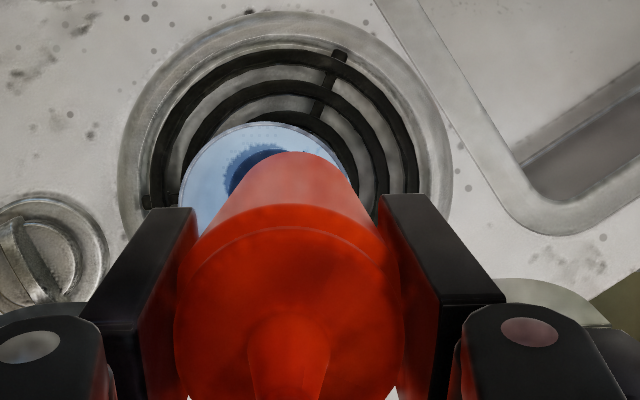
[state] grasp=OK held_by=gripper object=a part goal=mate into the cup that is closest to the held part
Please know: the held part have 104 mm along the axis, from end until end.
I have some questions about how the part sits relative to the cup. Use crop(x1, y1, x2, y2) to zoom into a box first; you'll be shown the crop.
crop(100, 30, 470, 400)
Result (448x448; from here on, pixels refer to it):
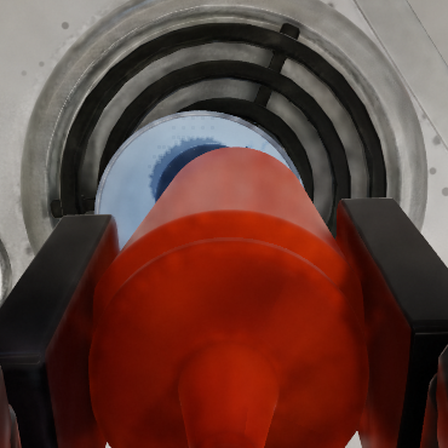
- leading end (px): (236, 220)
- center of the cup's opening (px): (202, 218)
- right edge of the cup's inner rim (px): (304, 218)
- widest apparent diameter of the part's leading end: 149 px
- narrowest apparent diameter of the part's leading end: 145 px
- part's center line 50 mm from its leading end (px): (233, 282)
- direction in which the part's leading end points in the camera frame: [-0.03, -0.17, 0.98]
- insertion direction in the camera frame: [-0.03, -0.10, 0.99]
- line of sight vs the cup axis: 7°

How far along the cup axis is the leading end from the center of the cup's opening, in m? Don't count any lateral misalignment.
Hard to tell from nearly end-on: about 0.0000 to 0.0140 m. A side view would help.
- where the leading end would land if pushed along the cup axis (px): (236, 219)

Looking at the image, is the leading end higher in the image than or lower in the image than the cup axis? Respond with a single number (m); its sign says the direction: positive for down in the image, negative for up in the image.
+0.0003

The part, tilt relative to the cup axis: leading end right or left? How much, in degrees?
0°

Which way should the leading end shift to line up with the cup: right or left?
left

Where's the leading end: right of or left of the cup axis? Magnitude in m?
right, 0.0077 m

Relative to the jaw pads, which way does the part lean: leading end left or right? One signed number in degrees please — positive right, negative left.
+1

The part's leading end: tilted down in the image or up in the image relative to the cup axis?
up

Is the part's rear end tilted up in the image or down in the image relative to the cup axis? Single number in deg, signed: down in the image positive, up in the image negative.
+4
